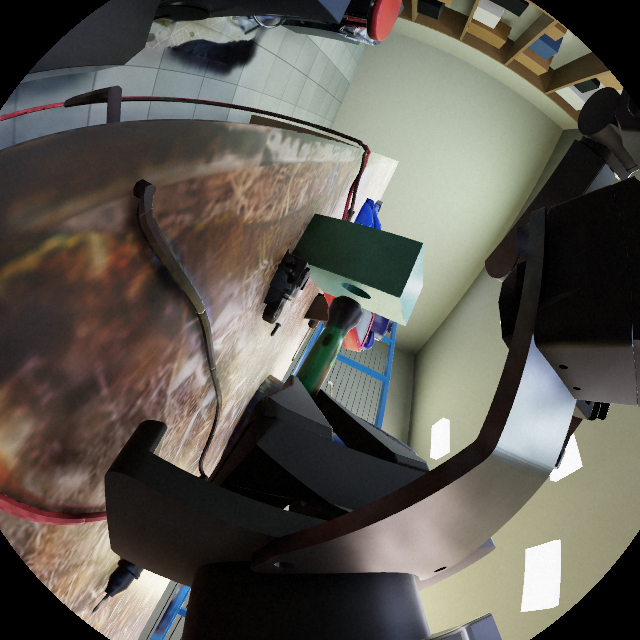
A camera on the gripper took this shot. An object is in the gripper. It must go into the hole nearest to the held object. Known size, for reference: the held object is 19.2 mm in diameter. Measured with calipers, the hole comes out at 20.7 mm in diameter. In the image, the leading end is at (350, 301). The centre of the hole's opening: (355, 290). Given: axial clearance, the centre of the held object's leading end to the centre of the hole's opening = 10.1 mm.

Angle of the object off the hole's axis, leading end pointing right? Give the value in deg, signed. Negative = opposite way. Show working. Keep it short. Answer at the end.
Leading end at (350, 301)
50 mm back along its center line: (308, 380)
If it were straight, that would be at (310, 380)
The difference has a component of 2.1 px left
At about 1.81 px/mm, that's 2.1 / 1.81 = 1.2 mm
Its back end leans asin(1.2 / 50) = 1° that way, so its leading end points right
Final answer: 1

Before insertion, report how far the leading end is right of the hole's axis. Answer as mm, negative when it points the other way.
0.1

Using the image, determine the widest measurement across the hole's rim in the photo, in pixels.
33

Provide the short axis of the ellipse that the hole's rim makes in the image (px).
8

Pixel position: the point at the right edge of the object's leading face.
(363, 308)

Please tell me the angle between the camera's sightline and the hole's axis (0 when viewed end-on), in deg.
77

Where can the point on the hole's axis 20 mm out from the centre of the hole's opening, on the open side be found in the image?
(341, 319)

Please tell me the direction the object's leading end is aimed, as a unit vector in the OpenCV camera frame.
[0.47, -0.87, 0.17]

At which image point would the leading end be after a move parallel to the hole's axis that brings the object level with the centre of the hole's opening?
(358, 286)

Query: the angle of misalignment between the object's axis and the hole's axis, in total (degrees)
6

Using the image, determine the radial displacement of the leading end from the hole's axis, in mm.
13.3
